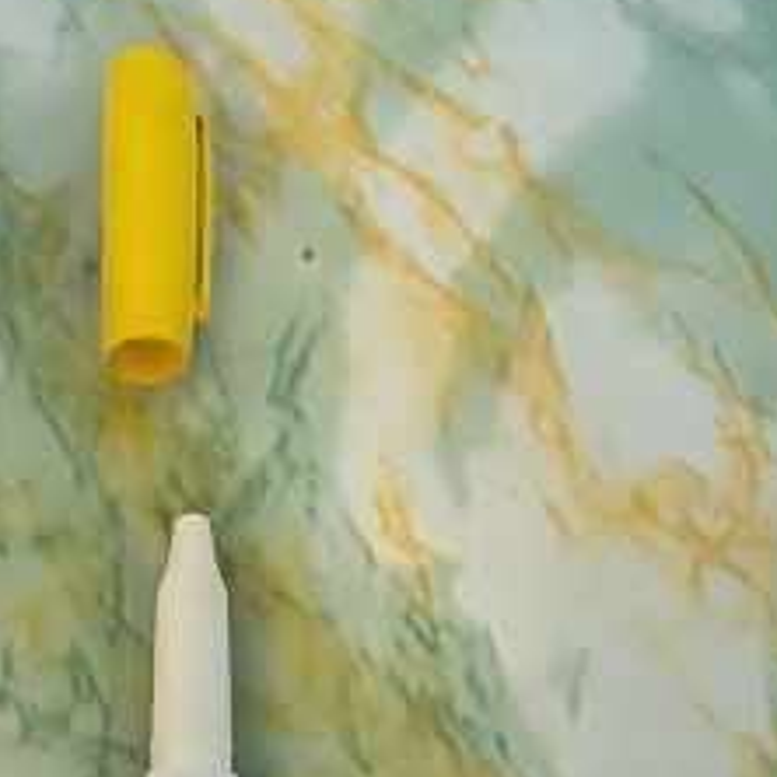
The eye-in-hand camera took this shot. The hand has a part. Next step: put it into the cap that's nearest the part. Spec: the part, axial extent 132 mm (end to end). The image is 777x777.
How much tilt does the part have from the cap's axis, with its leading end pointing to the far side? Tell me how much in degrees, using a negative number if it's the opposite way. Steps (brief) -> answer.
Leading end at (192, 502)
20 mm back along its center line: (191, 664)
If it were straight, that would be at (192, 664)
The difference has a component of 0.4 px to the near side
At about 2.46 px/mm, that's 0.4 / 2.46 = 0.2 mm
Its tail end leans asin(0.2 / 20) = 1° that way, so its leading end points to the far side
Answer: 1

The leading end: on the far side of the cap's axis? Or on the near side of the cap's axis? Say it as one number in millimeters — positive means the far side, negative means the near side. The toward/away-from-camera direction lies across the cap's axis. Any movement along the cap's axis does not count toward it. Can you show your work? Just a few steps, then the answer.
Leading end at (192, 502), cap at (147, 362)
Gap along the axis ≈ 19.7 mm
Pushed straight in, it lands at (192, 353)
Its miss has a component of 8.6 px to the near side
Scale that way ≈ 4.91 px/mm
Offset = 8.6 / 4.91 = 1.8 mm
Answer: -1.8

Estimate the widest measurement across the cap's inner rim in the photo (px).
75 px

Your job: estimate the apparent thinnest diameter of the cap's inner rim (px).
45 px

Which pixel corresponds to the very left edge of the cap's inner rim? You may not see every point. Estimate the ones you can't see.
(109, 362)

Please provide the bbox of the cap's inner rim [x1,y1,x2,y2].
[110, 338, 184, 383]

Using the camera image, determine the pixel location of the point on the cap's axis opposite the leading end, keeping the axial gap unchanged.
(145, 508)
